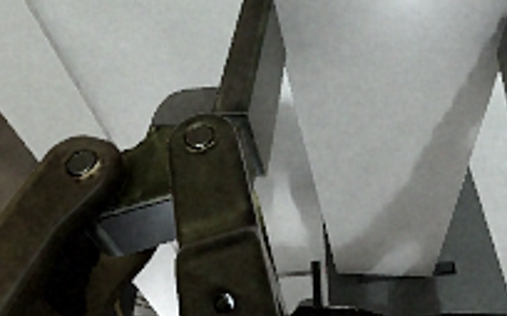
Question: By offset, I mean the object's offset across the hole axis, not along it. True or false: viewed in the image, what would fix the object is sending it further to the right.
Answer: True

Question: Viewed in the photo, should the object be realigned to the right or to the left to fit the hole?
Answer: Right

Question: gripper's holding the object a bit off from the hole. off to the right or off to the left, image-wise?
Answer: to the left

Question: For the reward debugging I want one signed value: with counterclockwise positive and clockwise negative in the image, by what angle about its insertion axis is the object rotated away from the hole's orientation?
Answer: -8°

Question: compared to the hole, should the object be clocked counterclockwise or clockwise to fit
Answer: counterclockwise

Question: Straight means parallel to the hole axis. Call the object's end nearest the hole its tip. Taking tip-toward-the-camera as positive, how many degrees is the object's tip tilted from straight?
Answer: -11 degrees

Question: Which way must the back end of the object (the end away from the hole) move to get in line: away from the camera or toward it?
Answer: Away from the camera

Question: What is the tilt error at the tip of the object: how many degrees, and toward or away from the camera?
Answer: 11° away from the camera
